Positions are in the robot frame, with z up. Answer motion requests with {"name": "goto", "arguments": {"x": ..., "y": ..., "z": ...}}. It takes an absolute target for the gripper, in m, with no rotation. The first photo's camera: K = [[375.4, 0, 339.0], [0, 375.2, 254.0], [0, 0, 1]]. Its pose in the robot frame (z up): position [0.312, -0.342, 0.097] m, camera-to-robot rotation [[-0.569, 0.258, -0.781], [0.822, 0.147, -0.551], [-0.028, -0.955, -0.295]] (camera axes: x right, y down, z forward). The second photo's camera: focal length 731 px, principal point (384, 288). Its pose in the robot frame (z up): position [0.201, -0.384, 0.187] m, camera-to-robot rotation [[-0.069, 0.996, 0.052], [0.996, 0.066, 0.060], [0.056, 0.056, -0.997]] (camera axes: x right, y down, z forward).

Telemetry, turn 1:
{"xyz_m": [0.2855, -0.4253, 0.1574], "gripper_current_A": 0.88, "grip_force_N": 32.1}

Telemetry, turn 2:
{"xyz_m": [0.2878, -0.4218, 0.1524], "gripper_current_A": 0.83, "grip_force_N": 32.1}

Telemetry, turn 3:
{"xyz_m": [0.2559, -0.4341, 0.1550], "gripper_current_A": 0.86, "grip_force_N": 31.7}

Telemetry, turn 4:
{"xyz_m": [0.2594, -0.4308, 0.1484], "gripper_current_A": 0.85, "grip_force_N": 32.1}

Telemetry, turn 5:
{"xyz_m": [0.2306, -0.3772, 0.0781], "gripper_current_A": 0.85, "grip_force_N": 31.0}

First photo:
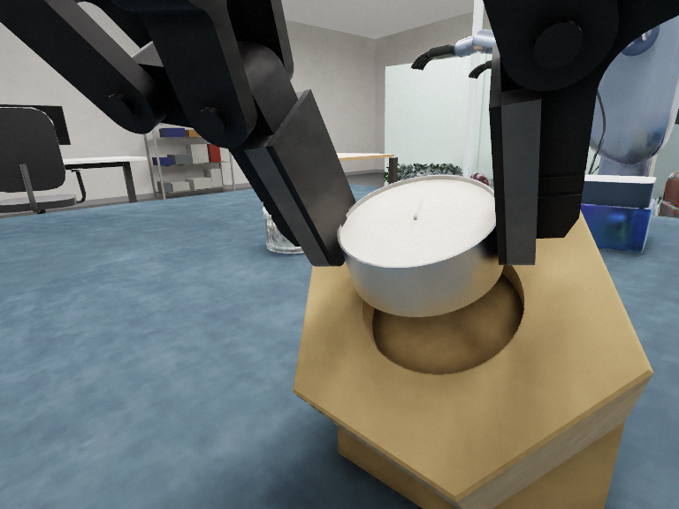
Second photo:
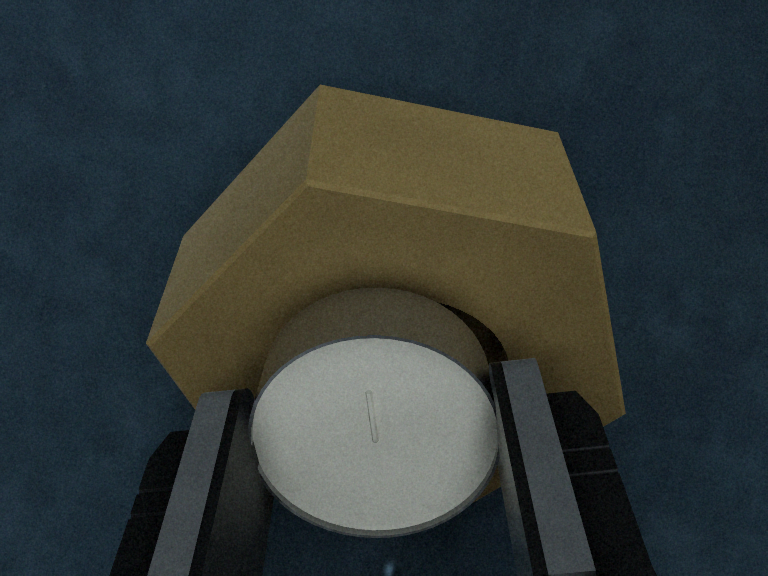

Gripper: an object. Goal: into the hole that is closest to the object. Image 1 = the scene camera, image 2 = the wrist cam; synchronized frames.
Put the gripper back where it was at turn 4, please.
{"name": "goto", "arguments": {"x": 0.2594, "y": -0.4308, "z": 0.1484}}
